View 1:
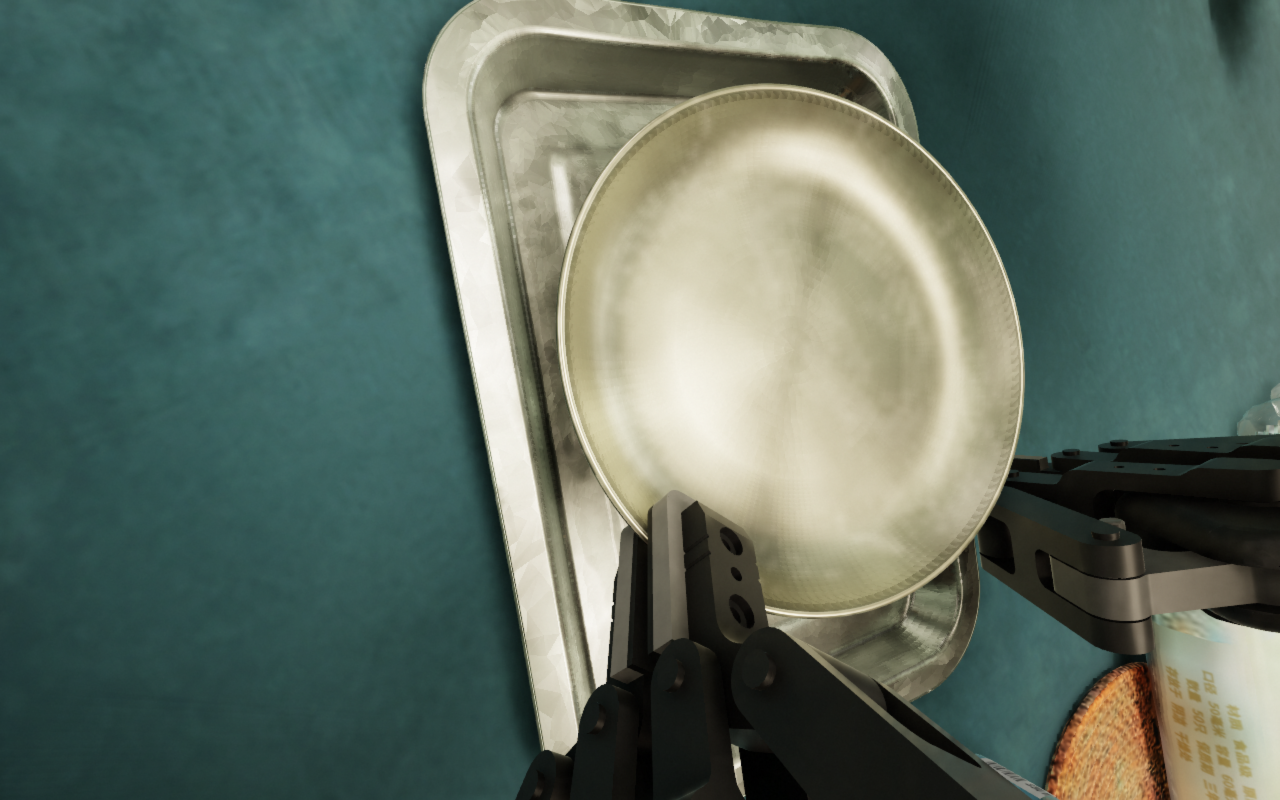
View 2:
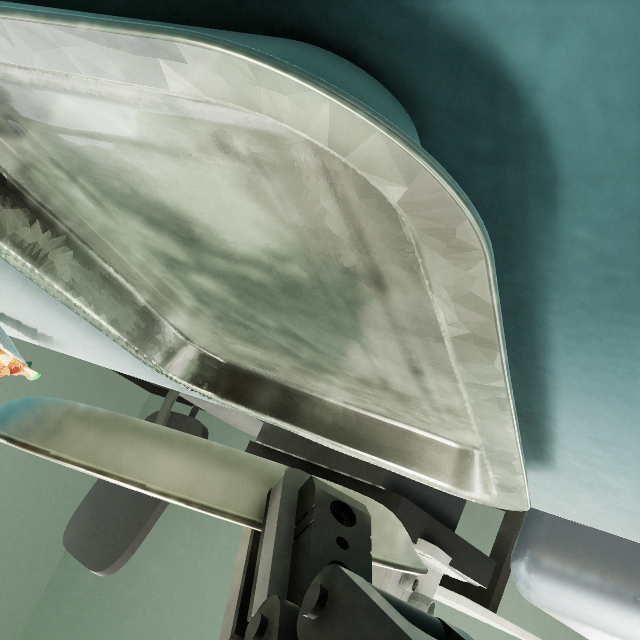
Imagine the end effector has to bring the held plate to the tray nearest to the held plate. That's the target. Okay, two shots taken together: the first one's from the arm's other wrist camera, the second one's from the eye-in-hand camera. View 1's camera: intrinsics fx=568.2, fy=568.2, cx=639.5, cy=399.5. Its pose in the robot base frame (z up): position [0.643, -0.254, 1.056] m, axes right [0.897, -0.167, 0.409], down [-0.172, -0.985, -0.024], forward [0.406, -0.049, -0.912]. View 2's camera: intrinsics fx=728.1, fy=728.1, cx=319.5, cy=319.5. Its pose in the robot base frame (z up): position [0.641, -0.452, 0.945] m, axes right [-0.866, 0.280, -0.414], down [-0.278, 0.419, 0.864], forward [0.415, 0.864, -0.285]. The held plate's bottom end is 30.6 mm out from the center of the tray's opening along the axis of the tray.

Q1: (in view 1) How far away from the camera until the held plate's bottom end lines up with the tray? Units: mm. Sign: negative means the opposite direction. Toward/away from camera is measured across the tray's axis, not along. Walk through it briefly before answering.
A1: View 1: leading end at (792, 350), tray at (760, 394)
View 2: leading end at (217, 447), tray at (221, 332)
Let g be the gap along the axis, d the offset away from view 1's camera, and s the offset downward in view 1
s ≈ -12.4 mm
In view 1 it looks 9.3 mm out along the axis: 0.59 g + 0.81 d + 0.04 s = 9.3
In view 2 it looks 31.2 mm out along the axis: 0.98 g + 0.1 d - 0.19 s = 31.2
Solving: g = 30.5 mm, d = -10.1 mm
=> 10.1
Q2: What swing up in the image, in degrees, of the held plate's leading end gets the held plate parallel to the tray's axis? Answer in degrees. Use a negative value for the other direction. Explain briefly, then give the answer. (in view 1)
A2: Leading end at (792, 350)
10 mm back along its center line: (813, 343)
If it were straight, that would be at (816, 346)
The difference has a component of 3.6 px up in the image
At about 3.8 px/mm, that's 3.6 / 3.8 = 0.9 mm
Its back end leans asin(0.9 / 10) = 5° that way, so its leading end points down in the image
=> 5
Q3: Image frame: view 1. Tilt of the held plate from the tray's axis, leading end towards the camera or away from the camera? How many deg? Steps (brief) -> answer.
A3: If it were straight, the held plate would be seen about 40° from end-on
It's seen about 34° from end-on
Its back end leans 40 - 34 = 6° towards the camera, so its leading end points away from the camera
=> 6 degrees away
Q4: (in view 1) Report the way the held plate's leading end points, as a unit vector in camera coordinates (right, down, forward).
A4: [-0.30, 0.11, 0.95]
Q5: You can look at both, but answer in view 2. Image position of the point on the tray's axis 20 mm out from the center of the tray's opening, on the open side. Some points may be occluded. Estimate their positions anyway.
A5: (190, 391)
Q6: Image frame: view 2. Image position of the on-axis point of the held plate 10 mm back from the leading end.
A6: (206, 480)
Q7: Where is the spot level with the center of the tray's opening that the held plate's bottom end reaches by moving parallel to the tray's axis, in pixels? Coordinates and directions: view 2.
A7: (262, 358)
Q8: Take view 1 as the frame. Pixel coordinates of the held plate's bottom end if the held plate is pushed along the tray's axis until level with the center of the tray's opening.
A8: (731, 360)
